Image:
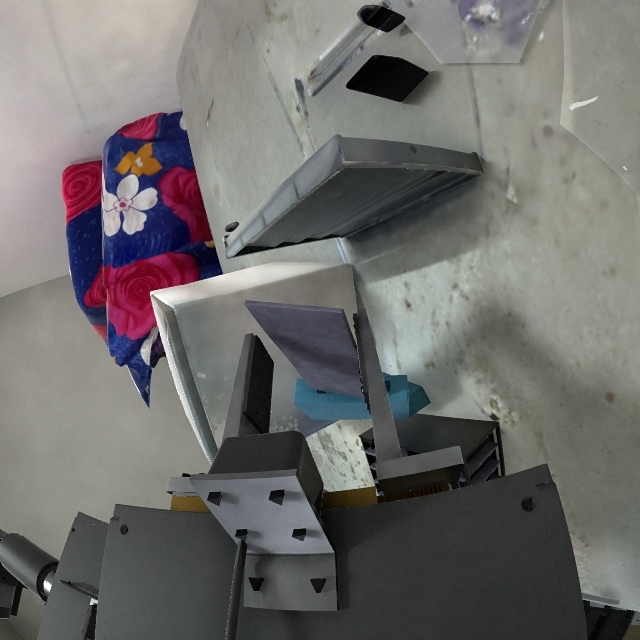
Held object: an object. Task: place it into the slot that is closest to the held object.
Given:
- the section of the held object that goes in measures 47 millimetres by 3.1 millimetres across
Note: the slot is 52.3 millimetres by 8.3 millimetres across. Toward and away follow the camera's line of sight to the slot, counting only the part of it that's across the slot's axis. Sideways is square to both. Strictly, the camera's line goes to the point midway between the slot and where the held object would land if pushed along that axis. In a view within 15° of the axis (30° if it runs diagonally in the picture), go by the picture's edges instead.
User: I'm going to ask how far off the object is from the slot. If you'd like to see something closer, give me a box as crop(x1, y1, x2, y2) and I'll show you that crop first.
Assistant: crop(260, 260, 410, 410)
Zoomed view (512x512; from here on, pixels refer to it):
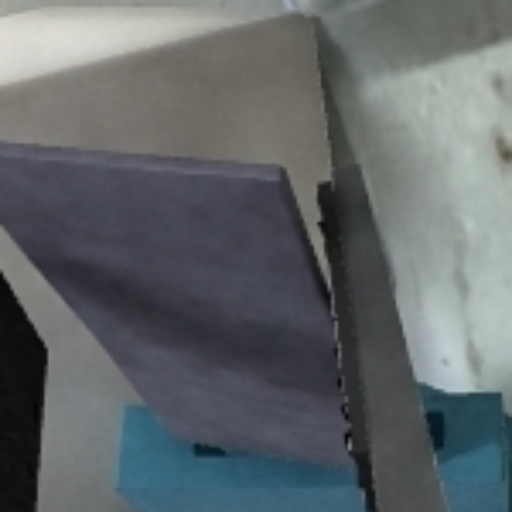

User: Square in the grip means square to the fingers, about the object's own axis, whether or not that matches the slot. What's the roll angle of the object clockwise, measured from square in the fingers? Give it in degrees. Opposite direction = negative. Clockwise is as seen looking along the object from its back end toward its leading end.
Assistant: 21

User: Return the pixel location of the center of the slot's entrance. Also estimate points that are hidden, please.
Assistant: (317, 435)

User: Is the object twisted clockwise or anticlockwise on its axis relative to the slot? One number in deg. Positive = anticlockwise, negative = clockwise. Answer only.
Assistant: -11

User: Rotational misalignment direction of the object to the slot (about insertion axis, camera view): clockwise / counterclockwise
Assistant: clockwise

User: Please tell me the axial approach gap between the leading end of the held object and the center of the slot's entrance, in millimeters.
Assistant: 1.6

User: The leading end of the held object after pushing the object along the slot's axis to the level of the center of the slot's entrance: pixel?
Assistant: (282, 455)

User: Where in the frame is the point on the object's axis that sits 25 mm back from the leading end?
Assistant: (253, 407)

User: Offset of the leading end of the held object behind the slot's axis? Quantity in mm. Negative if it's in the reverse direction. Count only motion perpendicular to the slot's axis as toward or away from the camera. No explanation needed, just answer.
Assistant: -0.1

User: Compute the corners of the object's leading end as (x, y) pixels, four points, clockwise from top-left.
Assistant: (177, 428), (394, 465), (391, 477), (174, 440)

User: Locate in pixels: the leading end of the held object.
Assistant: (281, 452)

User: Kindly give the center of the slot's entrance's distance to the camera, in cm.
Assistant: 23.3 cm

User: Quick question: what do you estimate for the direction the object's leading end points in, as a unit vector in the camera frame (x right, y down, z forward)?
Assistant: [0.26, 0.52, 0.81]
